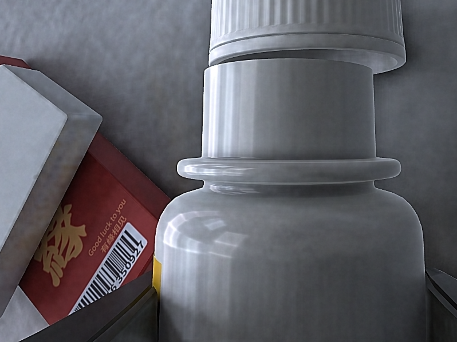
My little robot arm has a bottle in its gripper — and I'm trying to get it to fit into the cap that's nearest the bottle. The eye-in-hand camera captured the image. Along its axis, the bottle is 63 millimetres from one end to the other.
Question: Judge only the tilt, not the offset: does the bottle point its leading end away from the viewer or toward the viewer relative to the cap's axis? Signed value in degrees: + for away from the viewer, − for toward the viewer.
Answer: +0.3
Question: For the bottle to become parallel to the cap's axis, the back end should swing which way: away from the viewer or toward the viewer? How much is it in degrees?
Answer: Away, 0.3°
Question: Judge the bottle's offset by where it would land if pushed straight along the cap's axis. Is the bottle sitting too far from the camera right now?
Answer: No
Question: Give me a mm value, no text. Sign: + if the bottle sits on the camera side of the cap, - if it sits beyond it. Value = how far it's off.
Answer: 8
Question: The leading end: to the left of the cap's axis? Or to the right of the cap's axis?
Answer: Left
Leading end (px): [288, 73]
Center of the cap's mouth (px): [306, 67]
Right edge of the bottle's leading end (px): [371, 73]
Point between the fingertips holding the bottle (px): [290, 311]
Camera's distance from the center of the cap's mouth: 7.6 cm
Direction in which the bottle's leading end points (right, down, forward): [0.00, -0.99, 0.17]
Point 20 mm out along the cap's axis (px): [309, 189]
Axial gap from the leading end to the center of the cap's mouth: 2 mm
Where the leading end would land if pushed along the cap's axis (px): [288, 58]
